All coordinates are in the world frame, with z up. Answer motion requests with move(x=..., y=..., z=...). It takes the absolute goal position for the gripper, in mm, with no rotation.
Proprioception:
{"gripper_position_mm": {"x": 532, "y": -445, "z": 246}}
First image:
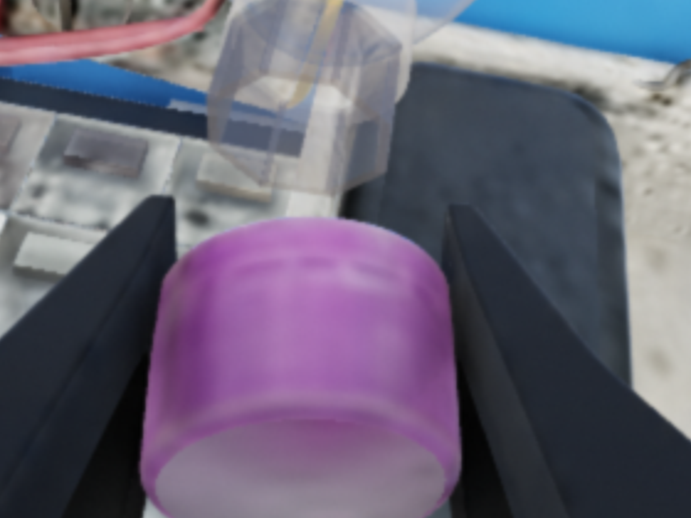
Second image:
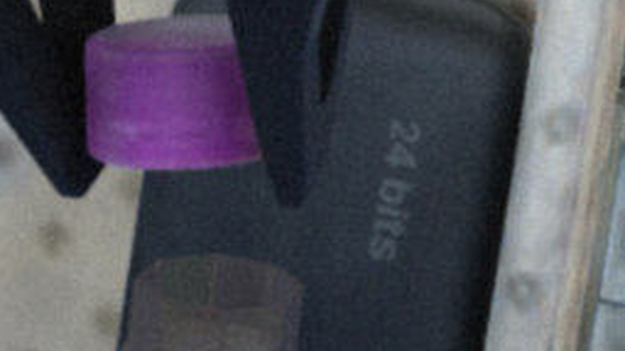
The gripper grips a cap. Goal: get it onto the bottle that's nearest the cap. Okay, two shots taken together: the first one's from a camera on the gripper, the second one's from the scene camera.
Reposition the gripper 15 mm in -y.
move(x=532, y=-460, z=246)

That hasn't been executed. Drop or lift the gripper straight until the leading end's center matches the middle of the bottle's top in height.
move(x=532, y=-445, z=224)
